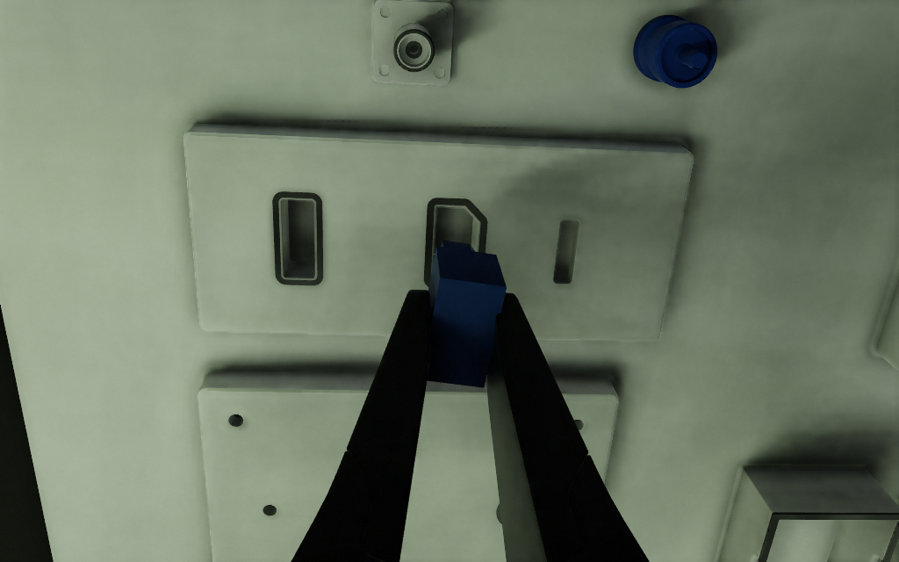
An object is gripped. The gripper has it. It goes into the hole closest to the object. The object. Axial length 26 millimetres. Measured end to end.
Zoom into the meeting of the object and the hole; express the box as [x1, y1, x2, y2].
[340, 150, 550, 360]
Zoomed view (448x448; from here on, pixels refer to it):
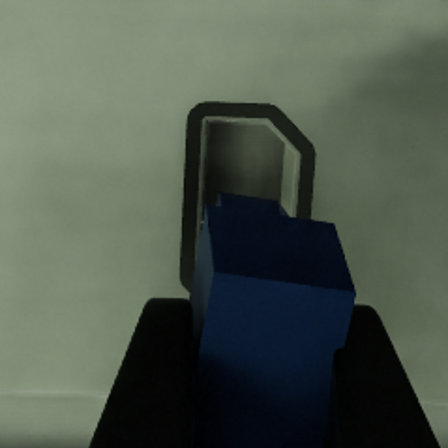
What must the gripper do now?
Shift the object 1.8 mm right. Then guide it straight in.
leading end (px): (243, 274)
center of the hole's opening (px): (247, 201)
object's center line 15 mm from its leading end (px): (253, 338)
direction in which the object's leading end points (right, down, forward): [-0.06, -0.40, 0.92]
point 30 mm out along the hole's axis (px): (269, 315)
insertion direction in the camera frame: [-0.06, -0.40, 0.91]
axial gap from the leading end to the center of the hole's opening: 19.0 mm
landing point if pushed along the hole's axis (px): (232, 206)
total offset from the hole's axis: 1.8 mm
